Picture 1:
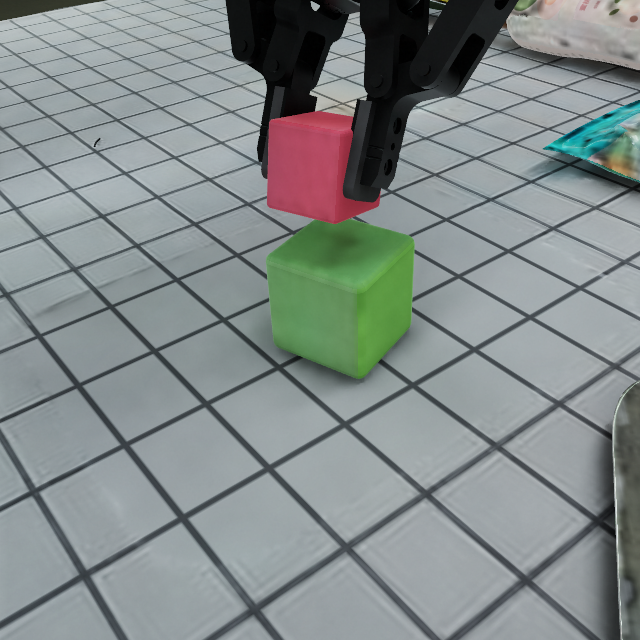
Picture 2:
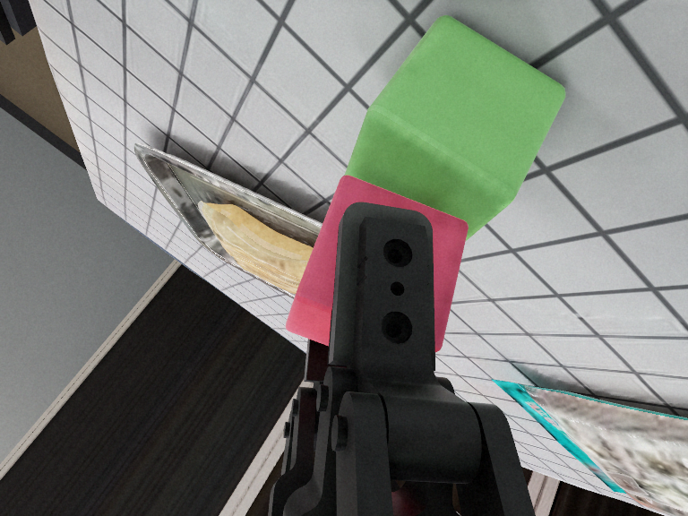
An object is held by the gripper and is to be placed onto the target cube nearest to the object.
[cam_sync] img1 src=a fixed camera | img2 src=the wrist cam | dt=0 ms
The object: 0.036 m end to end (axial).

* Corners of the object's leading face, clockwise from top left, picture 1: (264, 207), (313, 191), (380, 207), (335, 225)
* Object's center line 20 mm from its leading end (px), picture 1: (326, 160)
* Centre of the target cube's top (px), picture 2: (410, 197)
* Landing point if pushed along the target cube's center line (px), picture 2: (414, 184)
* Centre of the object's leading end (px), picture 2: (388, 225)
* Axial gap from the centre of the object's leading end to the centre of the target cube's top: 16.8 mm
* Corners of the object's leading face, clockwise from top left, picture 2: (343, 170), (472, 220), (422, 266), (322, 228)
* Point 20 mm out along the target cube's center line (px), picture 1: (339, 203)
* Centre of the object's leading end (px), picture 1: (323, 207)
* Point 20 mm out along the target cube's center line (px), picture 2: (381, 244)
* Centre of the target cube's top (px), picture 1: (340, 244)

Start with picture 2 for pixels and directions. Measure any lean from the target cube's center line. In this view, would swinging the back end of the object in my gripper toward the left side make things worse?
No

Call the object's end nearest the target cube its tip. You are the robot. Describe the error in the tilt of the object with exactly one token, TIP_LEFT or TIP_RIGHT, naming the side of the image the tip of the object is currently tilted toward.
TIP_LEFT
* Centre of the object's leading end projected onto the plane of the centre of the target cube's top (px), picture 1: (325, 241)
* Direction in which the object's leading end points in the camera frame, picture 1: [-0.06, 0.91, 0.42]

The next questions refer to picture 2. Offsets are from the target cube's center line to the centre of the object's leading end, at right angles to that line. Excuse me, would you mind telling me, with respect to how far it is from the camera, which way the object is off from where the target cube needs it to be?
Too near the camera

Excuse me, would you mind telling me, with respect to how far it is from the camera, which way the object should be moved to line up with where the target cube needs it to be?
Farther from the camera
